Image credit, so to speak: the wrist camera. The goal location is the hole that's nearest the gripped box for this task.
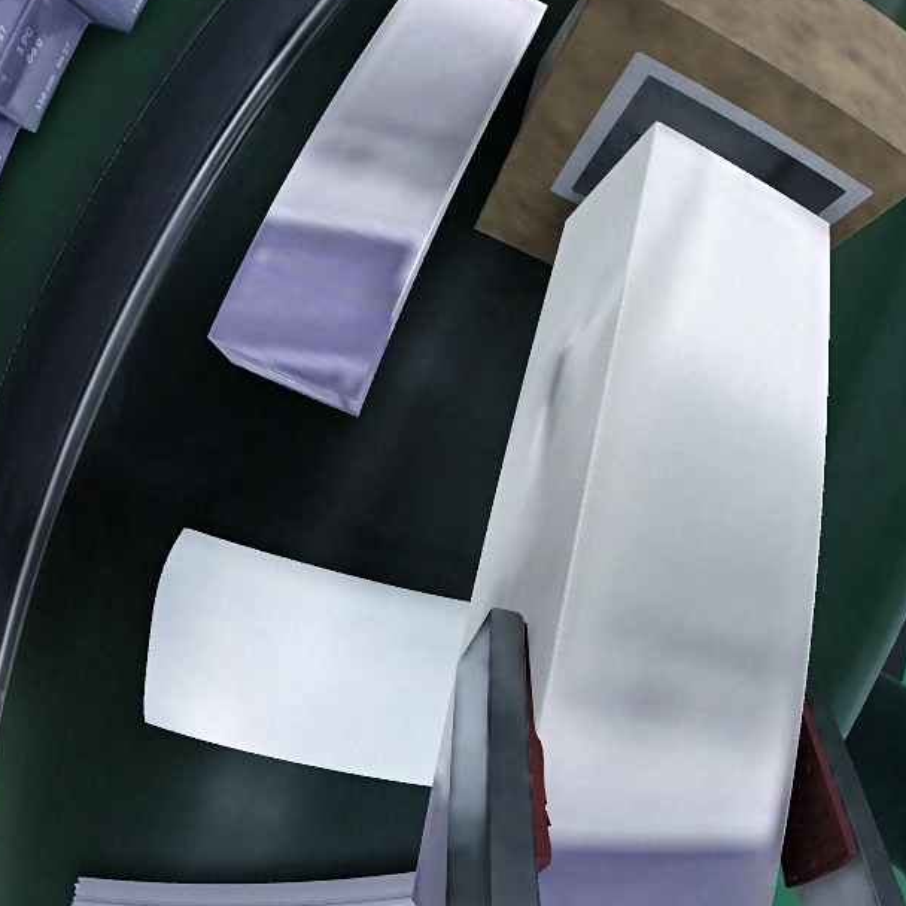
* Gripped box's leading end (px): (693, 221)
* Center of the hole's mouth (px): (700, 188)
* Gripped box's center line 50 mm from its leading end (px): (666, 407)
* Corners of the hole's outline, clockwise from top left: (648, 74), (847, 191), (738, 276), (570, 189)
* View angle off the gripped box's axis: 50 degrees
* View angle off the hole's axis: 48 degrees
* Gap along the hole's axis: 0.009 m
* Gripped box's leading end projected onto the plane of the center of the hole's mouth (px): (700, 194)
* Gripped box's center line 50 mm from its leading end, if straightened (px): (641, 404)

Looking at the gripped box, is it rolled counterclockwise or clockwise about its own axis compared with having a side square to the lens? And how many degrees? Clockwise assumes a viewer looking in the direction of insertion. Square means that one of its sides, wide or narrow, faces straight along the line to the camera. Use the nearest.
Clockwise, 30 degrees

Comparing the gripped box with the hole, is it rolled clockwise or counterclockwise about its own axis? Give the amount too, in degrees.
Clockwise, 5 degrees

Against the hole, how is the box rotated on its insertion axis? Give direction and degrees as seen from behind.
Clockwise 5°

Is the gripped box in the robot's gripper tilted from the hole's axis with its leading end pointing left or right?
Left

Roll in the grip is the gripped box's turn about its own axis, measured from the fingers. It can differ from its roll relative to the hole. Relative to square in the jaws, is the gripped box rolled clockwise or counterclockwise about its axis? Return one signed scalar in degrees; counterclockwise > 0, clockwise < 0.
-3

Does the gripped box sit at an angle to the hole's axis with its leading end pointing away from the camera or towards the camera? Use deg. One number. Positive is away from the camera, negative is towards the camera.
1

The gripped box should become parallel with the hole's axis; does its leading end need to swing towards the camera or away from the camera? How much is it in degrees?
Towards, 1 degree

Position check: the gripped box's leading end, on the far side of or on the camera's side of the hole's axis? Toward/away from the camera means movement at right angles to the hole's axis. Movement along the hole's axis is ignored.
Far side
